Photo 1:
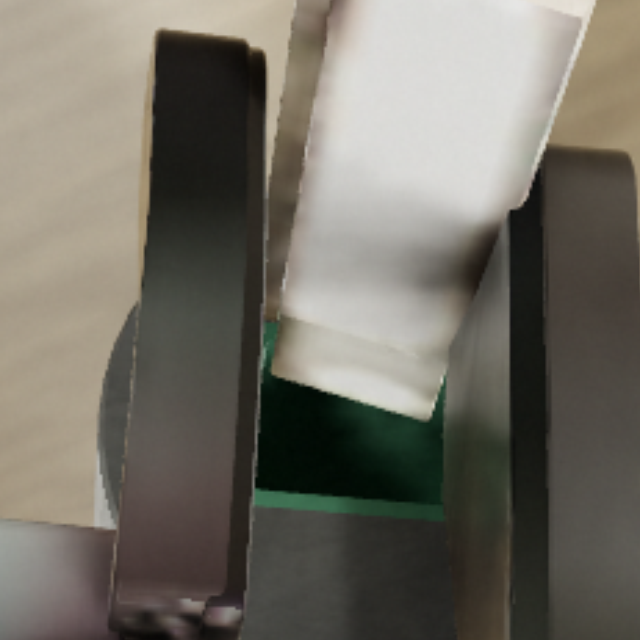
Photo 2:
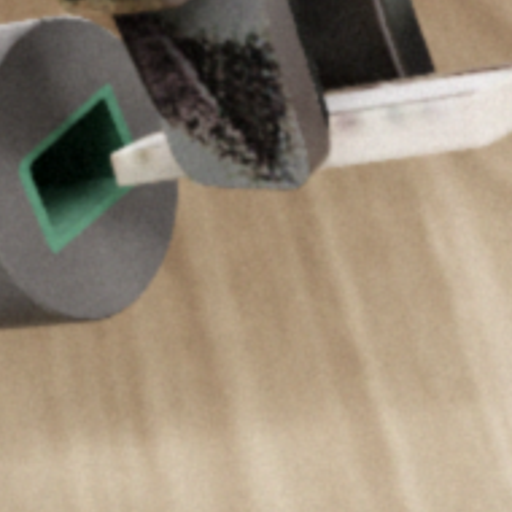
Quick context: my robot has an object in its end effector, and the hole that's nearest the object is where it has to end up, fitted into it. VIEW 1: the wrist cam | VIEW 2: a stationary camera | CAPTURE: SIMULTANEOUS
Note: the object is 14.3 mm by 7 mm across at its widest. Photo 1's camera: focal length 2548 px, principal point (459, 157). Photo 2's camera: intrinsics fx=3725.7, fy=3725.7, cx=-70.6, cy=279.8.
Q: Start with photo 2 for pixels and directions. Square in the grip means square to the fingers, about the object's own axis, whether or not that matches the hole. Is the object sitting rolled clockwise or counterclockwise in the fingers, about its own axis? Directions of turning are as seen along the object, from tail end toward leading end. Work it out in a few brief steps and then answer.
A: Across its leading end, its midline runs from (134, 142) to (143, 175)
Square in the fingers, that would run from (131, 143) to (145, 173)
So it's rolled about 13° clockwise
So: Clockwise
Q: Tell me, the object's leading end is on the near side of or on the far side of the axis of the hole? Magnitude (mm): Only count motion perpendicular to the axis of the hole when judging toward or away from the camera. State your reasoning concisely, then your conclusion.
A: Photo 2: leading end at (138, 158), hole at (81, 167)
Photo 1: leading end at (357, 371), hole at (384, 427)
Let g be the gap along the axis, d the offset away from photo 2's camera, and s the offset downward in photo 2
s ≈ -0.2 mm
In photo 2 it looks 7.6 mm out along the axis: 0.76 g + 0.65 d = 7.6
In photo 1 it looks -2.9 mm across the axis (right is positive): -0.98 d + 0.2 s = -2.9
Solving: g = 7.5 mm, d = 2.9 mm
So: Far side, 2.9 mm
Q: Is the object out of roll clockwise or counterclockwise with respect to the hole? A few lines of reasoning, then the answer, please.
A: Across its leading end, its midline runs from (134, 142) to (143, 175)
Matched to the hole, that would run from (132, 143) to (145, 173)
So it's rolled about 11° clockwise
So: Clockwise
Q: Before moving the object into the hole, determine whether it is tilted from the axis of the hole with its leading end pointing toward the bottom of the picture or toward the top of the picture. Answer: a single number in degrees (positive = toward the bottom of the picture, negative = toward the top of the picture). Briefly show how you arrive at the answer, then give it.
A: Leading end at (138, 158)
50 mm back along its center line: (453, 112)
If it were straight, that would be at (453, 117)
The difference has a component of 4.7 px toward the top of the picture
At about 8.25 px/mm, that's 4.7 / 8.25 = 0.6 mm
Its tail end leans asin(0.6 / 50) = 1° that way, so its leading end points toward the bottom of the picture
So: 1
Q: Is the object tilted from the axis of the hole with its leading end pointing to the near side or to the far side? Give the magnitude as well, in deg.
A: 0°
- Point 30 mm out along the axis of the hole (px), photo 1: (440, 250)
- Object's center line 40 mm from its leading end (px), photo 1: (426, 99)
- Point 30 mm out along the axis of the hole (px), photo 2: (260, 144)
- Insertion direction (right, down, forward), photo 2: [-0.72, 0.08, 0.69]
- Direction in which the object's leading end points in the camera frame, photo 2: [-0.73, 0.09, 0.68]
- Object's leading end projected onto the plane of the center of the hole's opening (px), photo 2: (95, 164)
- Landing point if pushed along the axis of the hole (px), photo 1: (346, 411)
